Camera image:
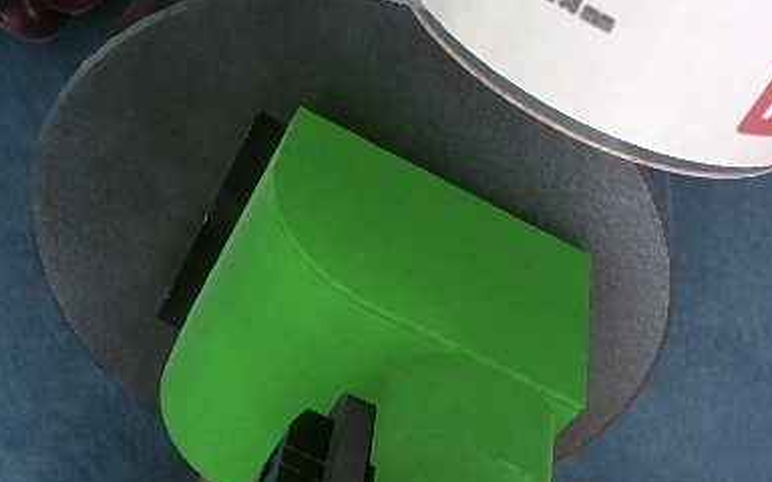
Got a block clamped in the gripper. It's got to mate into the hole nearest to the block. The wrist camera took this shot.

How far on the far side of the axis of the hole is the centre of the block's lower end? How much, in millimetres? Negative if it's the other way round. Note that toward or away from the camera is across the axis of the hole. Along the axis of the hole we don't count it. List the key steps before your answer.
Leading end at [376, 285], hole at [340, 290]
Gap along the axis ≈ 2.7 mm
Pushed straight in, it lands at [379, 276]
Its miss has a component of 24.3 px to the near side
Scale that way ≈ 3.63 px/mm
Offset = 24.3 / 3.63 = 6.7 mm
Answer: -6.7

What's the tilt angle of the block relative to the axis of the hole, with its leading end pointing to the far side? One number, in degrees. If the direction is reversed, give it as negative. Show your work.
If it were straight, the block would be seen about 41° from end-on
It's seen about 43° from end-on
Its rear end leans 43 - 41 = 2° to the far side, so its leading end points to the near side
Answer: -2

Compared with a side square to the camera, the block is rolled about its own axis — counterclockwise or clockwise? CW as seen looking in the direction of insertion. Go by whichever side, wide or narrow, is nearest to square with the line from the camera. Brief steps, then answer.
Across its leading end, its midline runs from [239, 218] to [507, 348]
Square to the camera, that would run from [230, 247] to [523, 322]
So it's rolled about 16° clockwise
Answer: clockwise
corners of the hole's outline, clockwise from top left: [258, 110], [550, 258], [404, 433], [156, 318]
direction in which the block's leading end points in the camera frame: [0.17, -0.65, 0.74]
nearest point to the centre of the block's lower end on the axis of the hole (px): [337, 299]
